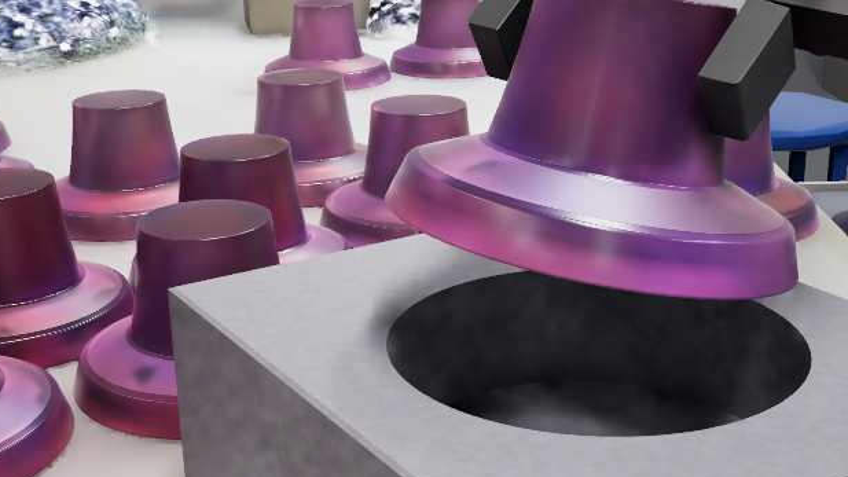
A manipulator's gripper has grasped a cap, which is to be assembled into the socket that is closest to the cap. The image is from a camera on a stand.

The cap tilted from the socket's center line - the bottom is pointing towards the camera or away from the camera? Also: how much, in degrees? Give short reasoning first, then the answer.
If it were straight, the cap would be seen about 72° from end-on
It's seen about 78° from end-on
Its rear end leans 78 - 72 = 6° away from the camera, so its bottom points towards the camera
So: 6° towards
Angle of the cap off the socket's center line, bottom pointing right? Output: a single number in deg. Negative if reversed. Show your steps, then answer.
Bottom at [587, 232]
30 mm back along its center line: [620, 78]
If it were straight, that would be at [591, 78]
The difference has a component of 28.4 px right
At about 5.46 px/mm, that's 28.4 / 5.46 = 5.2 mm
Its rear end leans asin(5.2 / 30) = 10° that way, so its bottom points left
So: -10
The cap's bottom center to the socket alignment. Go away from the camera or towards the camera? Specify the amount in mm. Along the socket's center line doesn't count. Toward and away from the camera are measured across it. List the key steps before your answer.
Bottom at [587, 232], socket at [593, 339]
Gap along the axis ≈ 19.8 mm
Pushed straight in, it lands at [585, 328]
Its miss has a component of 10.7 px away from the camera
Scale that way ≈ 1.99 px/mm
Offset = 10.7 / 1.99 = 5.4 mm
So: 5.4 mm towards
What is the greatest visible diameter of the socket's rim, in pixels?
426
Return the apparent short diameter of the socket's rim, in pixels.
167
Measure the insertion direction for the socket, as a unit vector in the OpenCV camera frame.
[0.02, 0.95, 0.32]
